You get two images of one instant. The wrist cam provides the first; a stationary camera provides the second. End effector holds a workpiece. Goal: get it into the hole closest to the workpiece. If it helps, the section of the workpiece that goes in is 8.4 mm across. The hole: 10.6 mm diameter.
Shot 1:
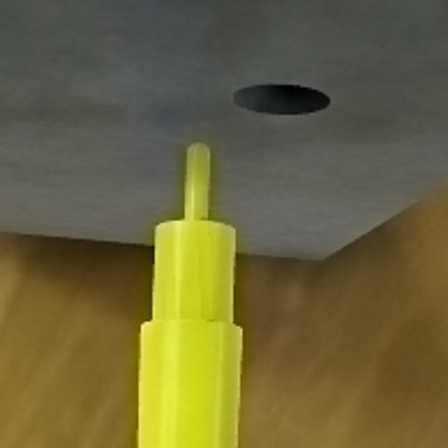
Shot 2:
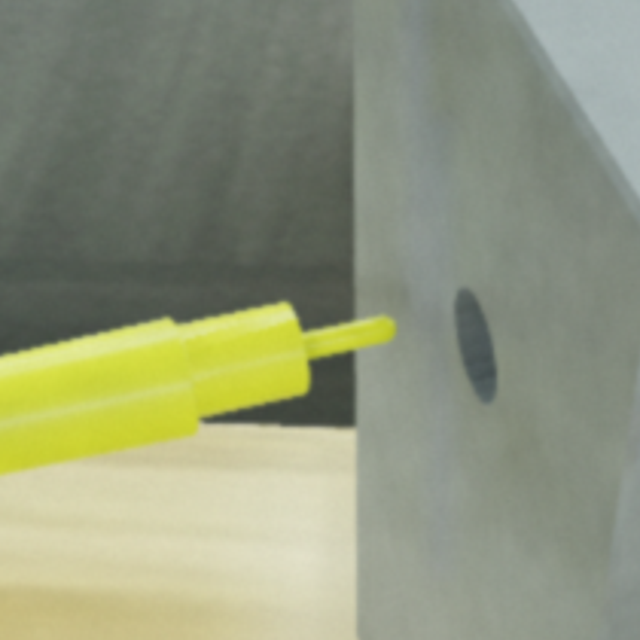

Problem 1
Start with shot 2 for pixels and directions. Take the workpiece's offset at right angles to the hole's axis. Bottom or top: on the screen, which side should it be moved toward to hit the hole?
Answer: bottom

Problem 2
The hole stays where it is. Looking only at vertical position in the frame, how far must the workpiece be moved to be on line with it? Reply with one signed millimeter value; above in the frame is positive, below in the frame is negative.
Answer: -3.3 mm

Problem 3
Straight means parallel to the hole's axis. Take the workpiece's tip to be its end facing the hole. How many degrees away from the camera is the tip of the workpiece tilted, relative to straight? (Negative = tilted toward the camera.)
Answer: 2°

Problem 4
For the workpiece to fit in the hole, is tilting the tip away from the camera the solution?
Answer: No

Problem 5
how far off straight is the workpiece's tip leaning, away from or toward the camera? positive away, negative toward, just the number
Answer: +2°

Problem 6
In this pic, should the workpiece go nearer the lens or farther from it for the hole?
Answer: Nearer

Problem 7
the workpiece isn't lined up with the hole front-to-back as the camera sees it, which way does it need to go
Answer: forward, toward the camera

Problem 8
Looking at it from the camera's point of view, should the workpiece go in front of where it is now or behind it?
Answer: front
